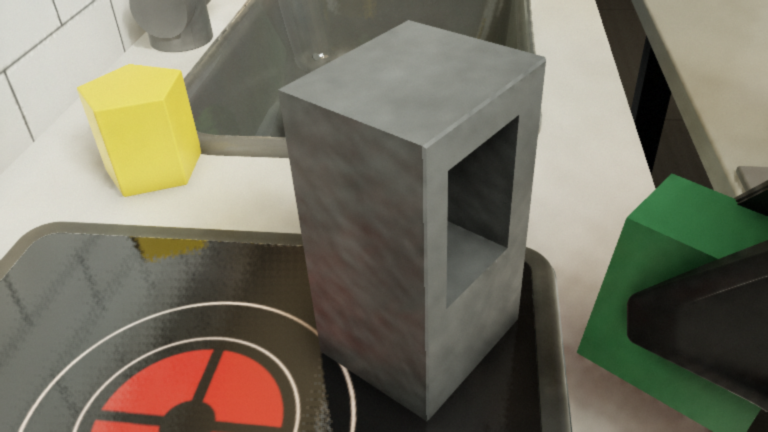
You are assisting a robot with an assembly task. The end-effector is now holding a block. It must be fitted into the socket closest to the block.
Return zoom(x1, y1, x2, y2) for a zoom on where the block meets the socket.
zoom(408, 20, 768, 380)
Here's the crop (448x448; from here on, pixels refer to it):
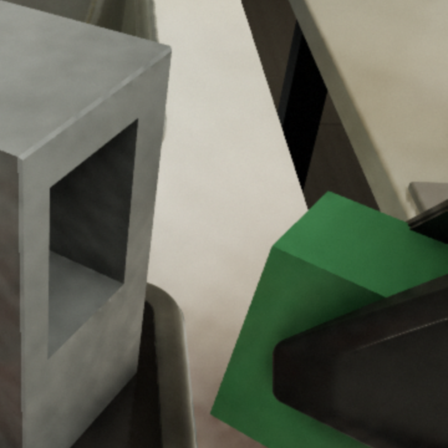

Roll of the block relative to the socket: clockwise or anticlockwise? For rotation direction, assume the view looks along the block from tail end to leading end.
Clockwise

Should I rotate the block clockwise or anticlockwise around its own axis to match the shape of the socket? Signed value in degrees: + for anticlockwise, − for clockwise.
+8

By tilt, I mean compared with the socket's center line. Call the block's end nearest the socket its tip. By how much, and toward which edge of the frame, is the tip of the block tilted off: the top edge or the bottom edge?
3° toward the top edge

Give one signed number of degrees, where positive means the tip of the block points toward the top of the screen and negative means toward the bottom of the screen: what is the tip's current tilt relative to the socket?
3

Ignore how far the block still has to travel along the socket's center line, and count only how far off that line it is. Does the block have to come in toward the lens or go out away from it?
in

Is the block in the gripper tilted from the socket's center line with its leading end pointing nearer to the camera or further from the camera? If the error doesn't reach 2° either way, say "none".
Nearer

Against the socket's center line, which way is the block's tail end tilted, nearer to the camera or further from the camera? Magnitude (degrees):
Further, 2°

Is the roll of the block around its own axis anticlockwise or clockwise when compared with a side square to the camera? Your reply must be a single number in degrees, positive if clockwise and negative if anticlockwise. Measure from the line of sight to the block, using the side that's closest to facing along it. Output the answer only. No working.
-34

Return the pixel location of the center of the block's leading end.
(268, 303)

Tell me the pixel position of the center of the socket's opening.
(91, 242)

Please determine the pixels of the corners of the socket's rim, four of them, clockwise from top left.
(49, 187), (138, 117), (123, 284), (47, 359)

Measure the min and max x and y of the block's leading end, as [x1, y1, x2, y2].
[209, 190, 328, 414]

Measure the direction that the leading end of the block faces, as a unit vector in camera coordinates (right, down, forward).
[-0.77, -0.42, 0.48]

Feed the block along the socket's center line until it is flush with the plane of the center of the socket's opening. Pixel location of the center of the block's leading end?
(130, 245)

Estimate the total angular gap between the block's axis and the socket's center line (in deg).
4°
